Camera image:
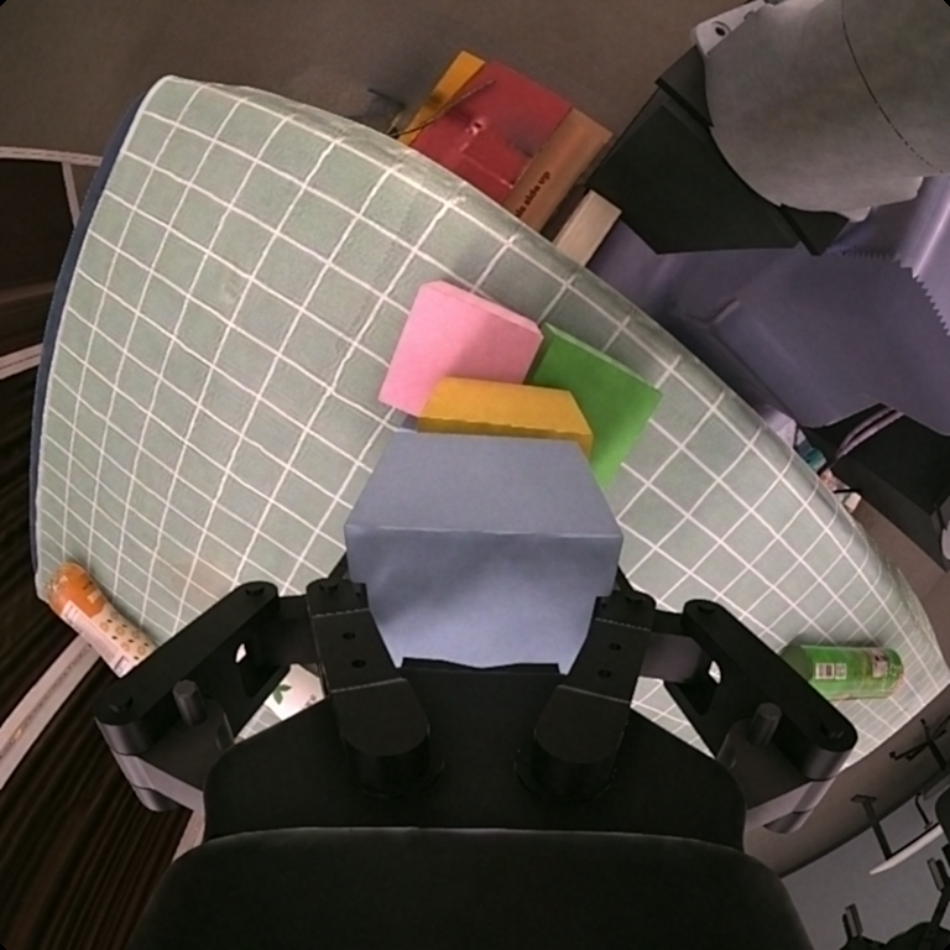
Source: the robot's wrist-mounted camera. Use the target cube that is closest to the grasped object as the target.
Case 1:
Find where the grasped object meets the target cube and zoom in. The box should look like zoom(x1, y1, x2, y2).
zoom(320, 270, 710, 660)
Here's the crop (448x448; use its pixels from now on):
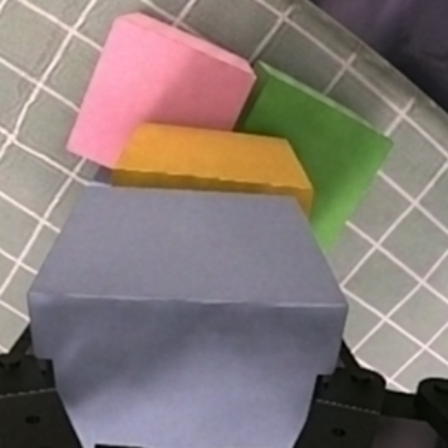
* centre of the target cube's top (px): (202, 269)
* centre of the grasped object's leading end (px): (186, 282)
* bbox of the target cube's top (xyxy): [105, 167, 314, 353]
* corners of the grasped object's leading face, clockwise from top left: (85, 184), (297, 194), (271, 363), (92, 354)
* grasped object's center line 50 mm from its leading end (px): (183, 372)
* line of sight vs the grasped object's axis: 29.5°
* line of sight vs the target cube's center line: 28.3°
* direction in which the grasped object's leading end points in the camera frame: [0.03, -0.41, 0.91]
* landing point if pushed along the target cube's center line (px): (187, 270)
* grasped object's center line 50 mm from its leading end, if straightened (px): (179, 372)
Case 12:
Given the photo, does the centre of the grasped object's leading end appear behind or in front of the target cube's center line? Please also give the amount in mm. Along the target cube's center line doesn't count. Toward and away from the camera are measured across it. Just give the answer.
behind, 0.8 mm
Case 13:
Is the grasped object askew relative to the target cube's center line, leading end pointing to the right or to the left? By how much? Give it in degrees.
left, 1.4°
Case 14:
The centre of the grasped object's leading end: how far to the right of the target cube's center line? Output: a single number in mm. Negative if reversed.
-5.4
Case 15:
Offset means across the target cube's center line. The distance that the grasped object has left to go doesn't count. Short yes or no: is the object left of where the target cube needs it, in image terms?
Yes
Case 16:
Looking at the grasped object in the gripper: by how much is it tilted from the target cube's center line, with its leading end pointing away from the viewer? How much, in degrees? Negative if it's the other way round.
0.4
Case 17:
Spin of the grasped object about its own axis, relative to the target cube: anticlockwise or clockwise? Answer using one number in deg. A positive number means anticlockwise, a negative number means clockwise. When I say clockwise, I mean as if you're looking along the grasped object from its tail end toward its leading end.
2.8
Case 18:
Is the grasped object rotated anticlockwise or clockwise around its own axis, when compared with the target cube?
anticlockwise
